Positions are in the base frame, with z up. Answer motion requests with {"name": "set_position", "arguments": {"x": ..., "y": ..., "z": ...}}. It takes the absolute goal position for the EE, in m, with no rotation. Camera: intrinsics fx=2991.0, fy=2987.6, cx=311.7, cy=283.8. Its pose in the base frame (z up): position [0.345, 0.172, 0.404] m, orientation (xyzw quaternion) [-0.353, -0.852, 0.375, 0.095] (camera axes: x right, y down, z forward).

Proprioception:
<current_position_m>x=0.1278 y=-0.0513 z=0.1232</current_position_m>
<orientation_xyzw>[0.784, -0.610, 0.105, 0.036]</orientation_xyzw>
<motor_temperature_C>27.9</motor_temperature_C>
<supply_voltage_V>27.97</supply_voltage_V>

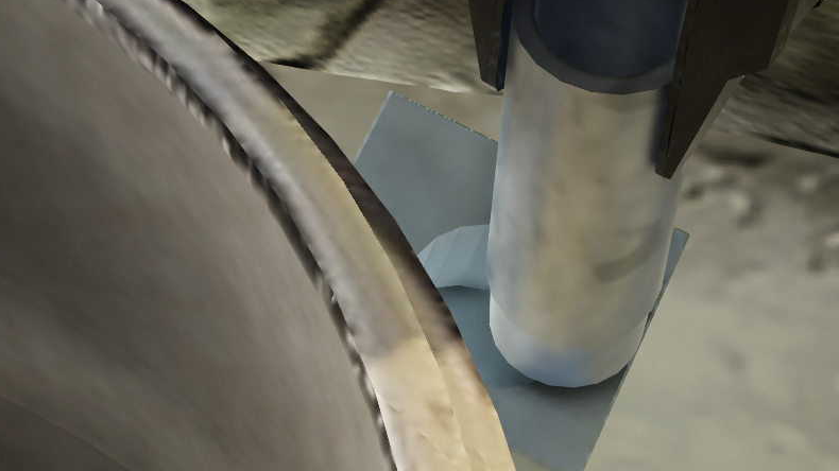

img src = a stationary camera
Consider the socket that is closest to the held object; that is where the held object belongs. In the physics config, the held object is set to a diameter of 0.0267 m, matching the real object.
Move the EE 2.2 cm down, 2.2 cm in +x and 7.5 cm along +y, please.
{"name": "set_position", "arguments": {"x": 0.1498, "y": 0.0237, "z": 0.1012}}
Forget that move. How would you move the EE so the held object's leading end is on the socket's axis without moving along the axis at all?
{"name": "set_position", "arguments": {"x": 0.1332, "y": -0.0605, "z": 0.1271}}
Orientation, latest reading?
[0.784, -0.610, 0.105, 0.036]
